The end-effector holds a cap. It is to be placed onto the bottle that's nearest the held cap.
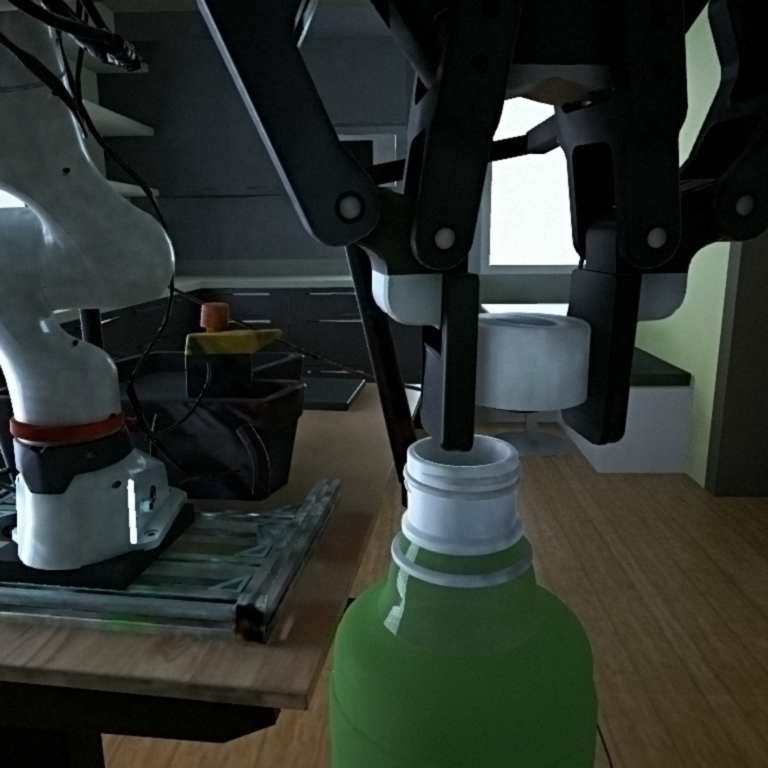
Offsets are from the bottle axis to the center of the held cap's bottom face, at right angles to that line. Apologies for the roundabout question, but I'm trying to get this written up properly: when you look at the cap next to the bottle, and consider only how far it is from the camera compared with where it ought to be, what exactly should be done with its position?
Move it closer to the camera
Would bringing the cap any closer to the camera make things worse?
No
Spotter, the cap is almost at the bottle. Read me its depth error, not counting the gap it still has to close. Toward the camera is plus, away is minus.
-2.6 mm
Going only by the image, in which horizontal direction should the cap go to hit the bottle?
Leftward
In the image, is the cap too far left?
No
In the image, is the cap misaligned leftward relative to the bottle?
No
